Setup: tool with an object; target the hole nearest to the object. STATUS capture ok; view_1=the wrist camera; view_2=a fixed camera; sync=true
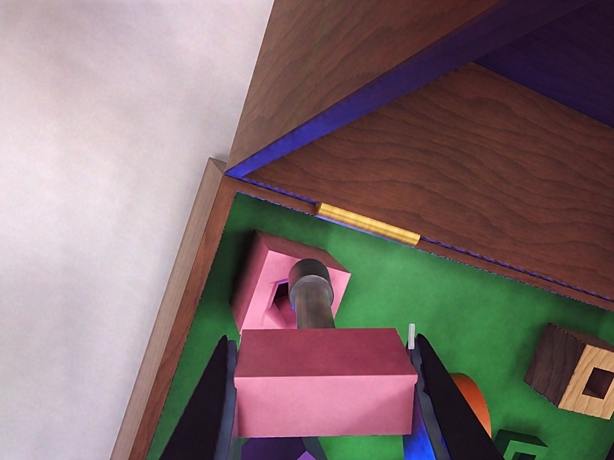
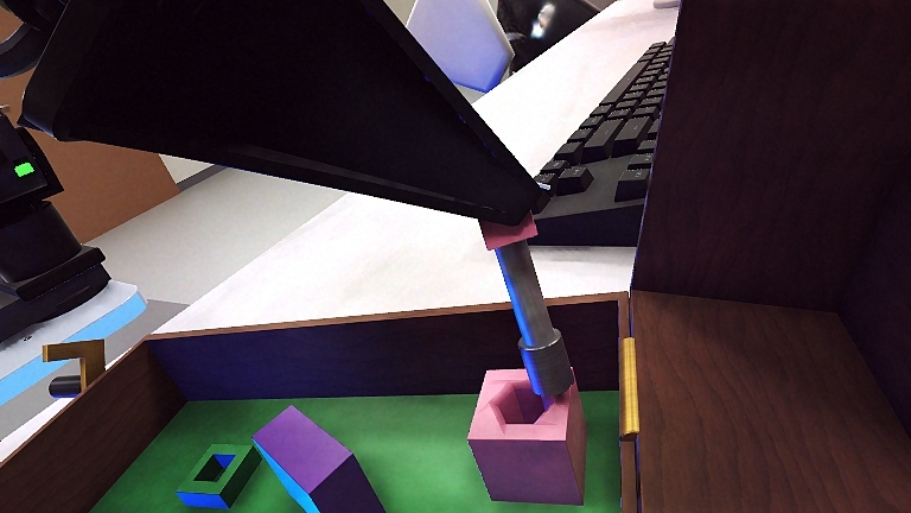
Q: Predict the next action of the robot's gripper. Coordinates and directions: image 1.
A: Swing the object's back end 12 deg to the right, pivoting on its leading end. Shift the object 2 mm to the left and 9 mm toward the bottom of the picture. Then push it straight in.
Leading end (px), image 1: (308, 277)
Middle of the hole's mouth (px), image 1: (296, 303)
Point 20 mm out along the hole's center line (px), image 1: (314, 332)
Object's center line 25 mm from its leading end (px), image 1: (313, 314)
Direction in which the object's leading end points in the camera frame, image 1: [-0.04, -0.26, 0.97]
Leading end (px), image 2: (553, 384)
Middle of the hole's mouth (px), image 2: (521, 401)
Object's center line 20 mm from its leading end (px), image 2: (532, 317)
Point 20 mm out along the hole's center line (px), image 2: (503, 345)
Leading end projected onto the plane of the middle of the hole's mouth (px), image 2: (556, 397)
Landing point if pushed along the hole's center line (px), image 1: (304, 272)
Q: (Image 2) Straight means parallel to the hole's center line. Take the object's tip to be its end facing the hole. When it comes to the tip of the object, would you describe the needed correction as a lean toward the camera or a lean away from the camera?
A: Away
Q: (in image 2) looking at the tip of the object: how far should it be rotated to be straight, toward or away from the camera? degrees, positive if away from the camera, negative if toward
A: +12°
